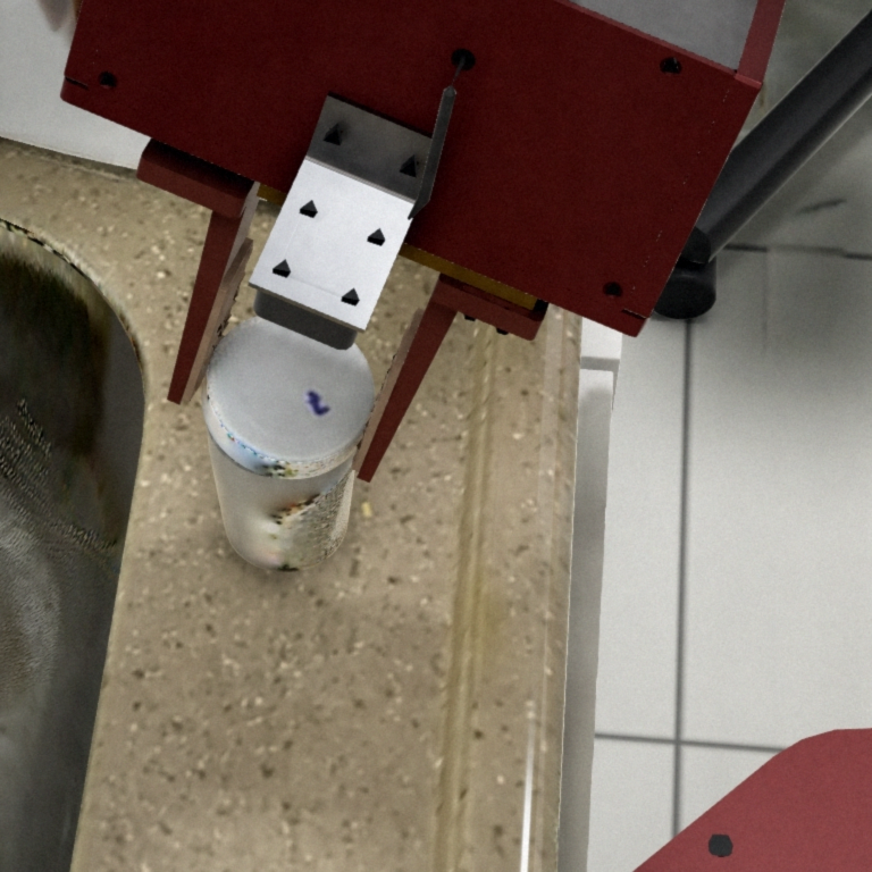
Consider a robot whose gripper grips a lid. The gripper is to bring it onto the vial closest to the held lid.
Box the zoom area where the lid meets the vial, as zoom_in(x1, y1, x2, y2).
zoom_in(160, 250, 480, 570)
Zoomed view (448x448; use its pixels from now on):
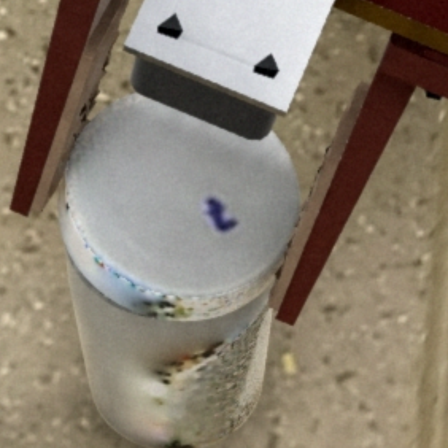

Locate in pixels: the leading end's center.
[175, 214]

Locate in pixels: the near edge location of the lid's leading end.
[176, 322]

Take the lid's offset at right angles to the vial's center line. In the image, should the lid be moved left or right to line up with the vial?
Left

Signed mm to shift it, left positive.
0.8 mm

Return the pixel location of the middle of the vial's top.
[171, 228]

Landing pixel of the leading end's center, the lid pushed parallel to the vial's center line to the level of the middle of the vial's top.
[176, 231]

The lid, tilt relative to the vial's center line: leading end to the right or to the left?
left

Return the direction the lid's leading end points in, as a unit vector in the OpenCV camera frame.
[-0.20, 0.43, 0.88]

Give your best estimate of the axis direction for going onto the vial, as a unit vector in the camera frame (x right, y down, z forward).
[-0.03, 0.56, 0.83]

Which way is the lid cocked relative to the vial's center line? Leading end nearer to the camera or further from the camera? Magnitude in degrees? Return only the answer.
further, 8°

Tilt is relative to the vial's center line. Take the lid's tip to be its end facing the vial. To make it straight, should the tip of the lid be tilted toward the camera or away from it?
The tip should be tilted 8° toward the camera.

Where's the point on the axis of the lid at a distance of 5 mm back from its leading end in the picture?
[179, 202]

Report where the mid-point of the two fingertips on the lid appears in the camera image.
[171, 225]

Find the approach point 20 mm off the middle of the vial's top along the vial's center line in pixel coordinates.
[169, 164]
